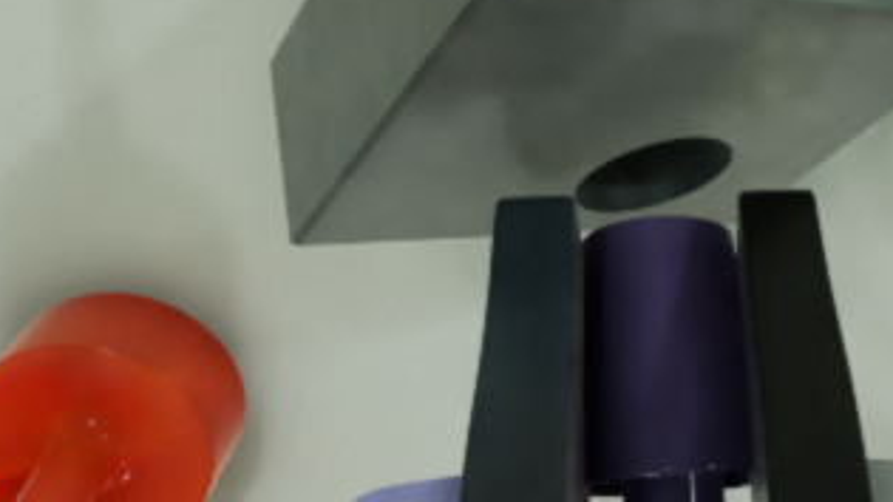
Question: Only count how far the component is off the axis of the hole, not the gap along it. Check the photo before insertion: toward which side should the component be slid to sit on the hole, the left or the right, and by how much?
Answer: The right, 1.7 mm

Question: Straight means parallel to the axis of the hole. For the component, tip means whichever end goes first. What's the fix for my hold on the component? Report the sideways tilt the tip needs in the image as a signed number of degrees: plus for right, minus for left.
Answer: -12°

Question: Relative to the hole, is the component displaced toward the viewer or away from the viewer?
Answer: Toward the viewer

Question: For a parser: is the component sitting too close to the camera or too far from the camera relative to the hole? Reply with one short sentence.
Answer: It is too close to the camera.
